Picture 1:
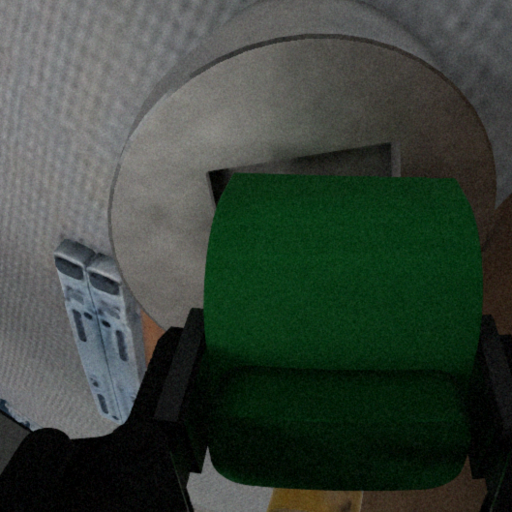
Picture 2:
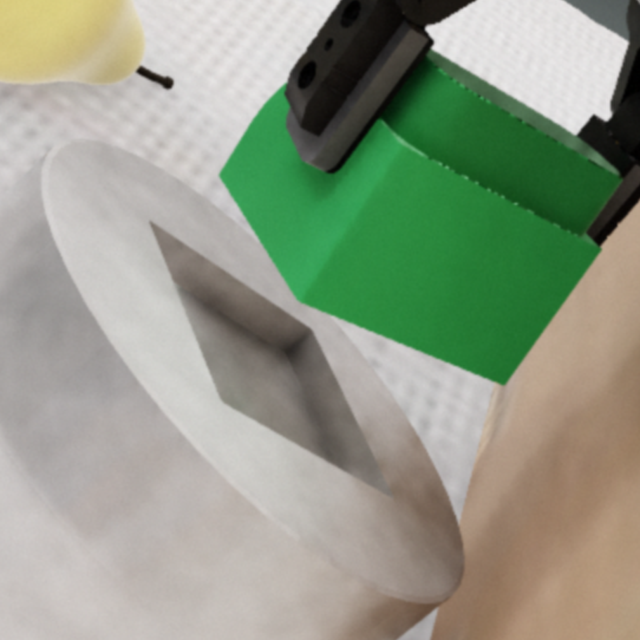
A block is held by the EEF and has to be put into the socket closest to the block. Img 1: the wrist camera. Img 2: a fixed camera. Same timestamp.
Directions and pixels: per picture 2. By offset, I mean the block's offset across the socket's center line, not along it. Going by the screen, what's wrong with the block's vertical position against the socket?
It's high

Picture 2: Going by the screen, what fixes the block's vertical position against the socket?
Bring it lower

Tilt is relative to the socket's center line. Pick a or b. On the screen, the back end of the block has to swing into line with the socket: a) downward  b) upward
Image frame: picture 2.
a

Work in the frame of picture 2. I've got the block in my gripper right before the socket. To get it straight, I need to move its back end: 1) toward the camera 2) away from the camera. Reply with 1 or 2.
2

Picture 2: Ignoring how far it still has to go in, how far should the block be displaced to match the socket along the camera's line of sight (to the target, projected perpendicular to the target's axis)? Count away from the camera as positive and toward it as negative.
-7 mm

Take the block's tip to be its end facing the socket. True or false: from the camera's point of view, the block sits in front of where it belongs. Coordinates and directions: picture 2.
False

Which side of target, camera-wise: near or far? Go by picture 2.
Far.
